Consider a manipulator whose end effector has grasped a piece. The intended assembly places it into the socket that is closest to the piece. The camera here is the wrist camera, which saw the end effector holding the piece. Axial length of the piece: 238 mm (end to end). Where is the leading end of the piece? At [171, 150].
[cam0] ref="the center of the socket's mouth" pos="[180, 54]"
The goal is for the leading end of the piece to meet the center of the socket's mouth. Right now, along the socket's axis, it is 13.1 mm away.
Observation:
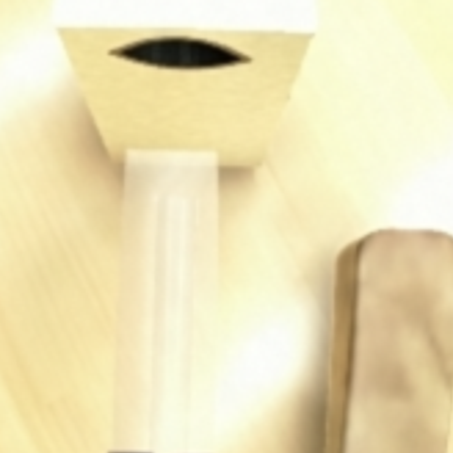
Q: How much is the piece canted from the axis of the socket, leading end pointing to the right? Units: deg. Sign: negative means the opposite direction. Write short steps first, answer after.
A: Leading end at [171, 150]
30 mm back along its center line: [167, 347]
If it were straight, that would be at [162, 354]
The difference has a component of 4.1 px to the right
At about 6.79 px/mm, that's 4.1 / 6.79 = 0.6 mm
Its tail end leans asin(0.6 / 30) = 1° that way, so its leading end points to the left
Answer: -1

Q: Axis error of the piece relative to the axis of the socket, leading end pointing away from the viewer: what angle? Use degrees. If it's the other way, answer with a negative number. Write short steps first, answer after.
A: If it were straight, the piece would be seen about 75° from end-on
It's seen about 89° from end-on
Its tail end leans 89 - 75 = 14° away from the viewer, so its leading end points toward the viewer
Answer: -14

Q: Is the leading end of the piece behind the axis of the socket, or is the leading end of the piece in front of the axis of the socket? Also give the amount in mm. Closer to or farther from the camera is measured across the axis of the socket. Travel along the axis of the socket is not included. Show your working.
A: Leading end at [171, 150], socket at [180, 54]
Gap along the axis ≈ 13.1 mm
Pushed straight in, it lands at [174, 68]
Its miss has a component of 14.6 px away from the viewer
Scale that way ≈ 2.55 px/mm
Offset = 14.6 / 2.55 = 5.7 mm
Answer: 5.7 mm behind

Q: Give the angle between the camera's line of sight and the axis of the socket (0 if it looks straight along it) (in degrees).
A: 67

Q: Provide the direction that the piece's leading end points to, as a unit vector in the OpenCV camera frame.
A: [0.02, -1.00, 0.01]

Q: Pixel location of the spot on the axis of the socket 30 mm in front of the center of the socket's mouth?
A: [173, 259]
